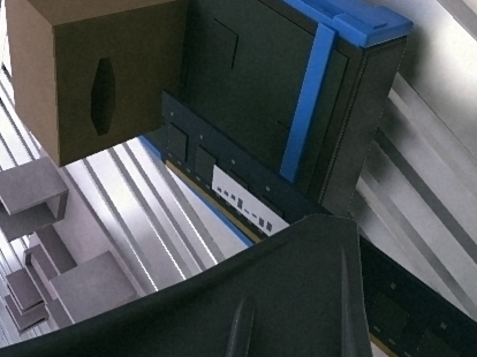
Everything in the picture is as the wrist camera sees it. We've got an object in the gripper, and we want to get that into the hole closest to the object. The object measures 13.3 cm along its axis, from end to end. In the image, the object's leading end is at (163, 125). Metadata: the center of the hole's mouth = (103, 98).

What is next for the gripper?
Swing the object's tail end 5° left, pivoting on its leading end. Move the object 0.008 m left. Then slide it straight in.
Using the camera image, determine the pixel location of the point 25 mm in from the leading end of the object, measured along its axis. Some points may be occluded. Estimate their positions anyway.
(211, 165)
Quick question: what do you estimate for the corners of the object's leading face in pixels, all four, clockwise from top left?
(162, 89), (166, 88), (163, 158), (160, 160)
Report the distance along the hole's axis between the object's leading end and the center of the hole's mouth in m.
0.028 m
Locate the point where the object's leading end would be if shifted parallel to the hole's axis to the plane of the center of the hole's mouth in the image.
(119, 82)
